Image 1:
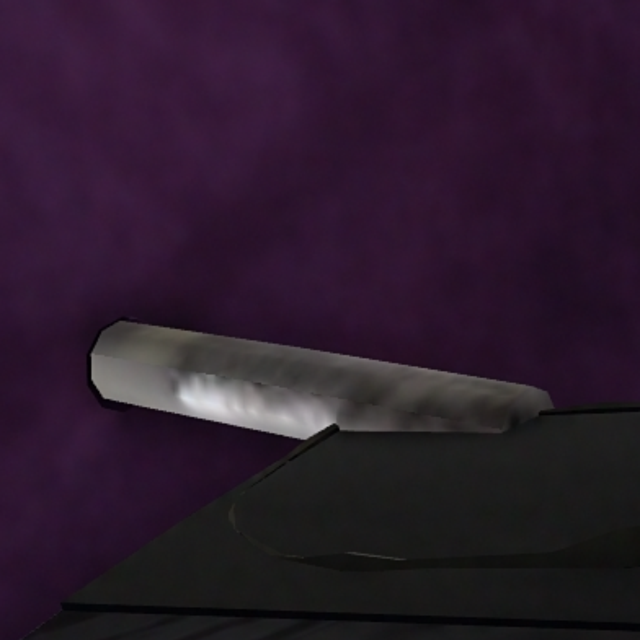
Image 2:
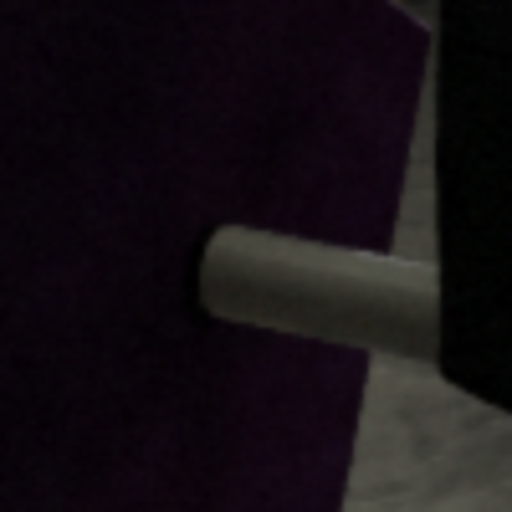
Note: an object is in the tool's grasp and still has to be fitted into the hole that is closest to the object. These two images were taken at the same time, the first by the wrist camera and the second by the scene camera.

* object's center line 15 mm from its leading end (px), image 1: [306, 397]
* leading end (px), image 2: [222, 270]
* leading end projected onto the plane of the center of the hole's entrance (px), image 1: [116, 360]
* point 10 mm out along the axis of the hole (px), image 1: [235, 386]
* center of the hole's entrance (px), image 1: [124, 364]
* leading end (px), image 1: [121, 361]
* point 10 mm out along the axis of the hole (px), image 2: [383, 301]
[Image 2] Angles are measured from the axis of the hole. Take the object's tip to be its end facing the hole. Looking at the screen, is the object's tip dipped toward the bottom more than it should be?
No
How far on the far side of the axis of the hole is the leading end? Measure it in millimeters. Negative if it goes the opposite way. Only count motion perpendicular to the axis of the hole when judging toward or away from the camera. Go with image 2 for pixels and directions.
0.5
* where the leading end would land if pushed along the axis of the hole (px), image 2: [215, 269]
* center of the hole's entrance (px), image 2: [209, 277]
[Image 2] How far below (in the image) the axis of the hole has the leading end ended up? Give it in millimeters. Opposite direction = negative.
-0.4
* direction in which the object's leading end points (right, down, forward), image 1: [-0.70, -0.07, 0.71]
